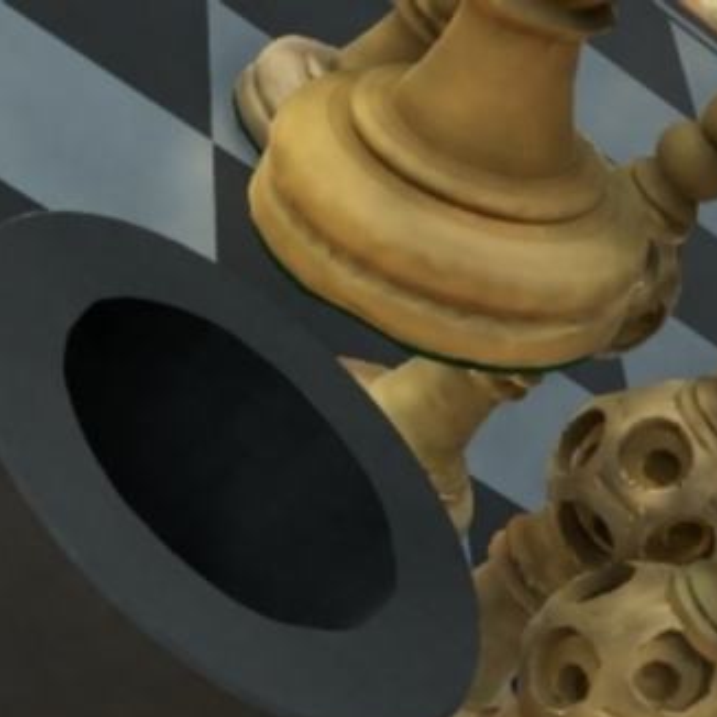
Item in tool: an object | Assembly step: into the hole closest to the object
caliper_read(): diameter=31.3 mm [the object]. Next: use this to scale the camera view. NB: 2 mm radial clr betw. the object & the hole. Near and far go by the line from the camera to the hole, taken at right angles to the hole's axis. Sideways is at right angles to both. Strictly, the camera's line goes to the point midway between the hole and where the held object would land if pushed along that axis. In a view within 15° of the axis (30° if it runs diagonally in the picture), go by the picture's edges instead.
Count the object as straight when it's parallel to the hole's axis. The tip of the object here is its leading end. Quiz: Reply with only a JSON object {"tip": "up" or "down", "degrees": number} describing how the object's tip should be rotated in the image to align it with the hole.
{"tip": "up", "degrees": 21.5}
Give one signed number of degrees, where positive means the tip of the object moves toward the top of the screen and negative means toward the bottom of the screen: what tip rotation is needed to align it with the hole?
21.5
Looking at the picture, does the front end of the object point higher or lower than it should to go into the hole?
lower
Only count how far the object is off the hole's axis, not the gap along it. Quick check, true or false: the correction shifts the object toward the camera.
True
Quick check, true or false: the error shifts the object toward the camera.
False
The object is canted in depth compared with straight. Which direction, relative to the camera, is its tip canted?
Away from the camera
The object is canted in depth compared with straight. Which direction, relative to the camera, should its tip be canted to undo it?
Toward the camera
